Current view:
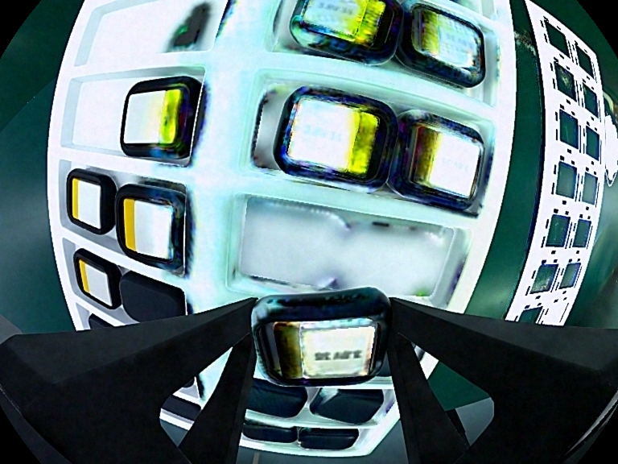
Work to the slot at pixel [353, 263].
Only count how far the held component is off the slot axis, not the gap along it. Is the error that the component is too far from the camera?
Yes
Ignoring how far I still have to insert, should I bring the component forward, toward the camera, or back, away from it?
I should bring it forward.
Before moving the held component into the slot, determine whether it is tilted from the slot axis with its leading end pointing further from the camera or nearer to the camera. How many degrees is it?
nearer, 1°
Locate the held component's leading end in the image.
(319, 329)
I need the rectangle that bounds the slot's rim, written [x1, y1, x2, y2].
[226, 190, 474, 315]
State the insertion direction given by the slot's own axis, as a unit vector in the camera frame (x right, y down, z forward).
[0.03, -0.28, 0.96]
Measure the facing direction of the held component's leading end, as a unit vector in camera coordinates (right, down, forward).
[0.02, -0.28, 0.96]
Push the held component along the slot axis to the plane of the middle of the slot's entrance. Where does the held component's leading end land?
(319, 294)
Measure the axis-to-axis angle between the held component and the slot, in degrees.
1°
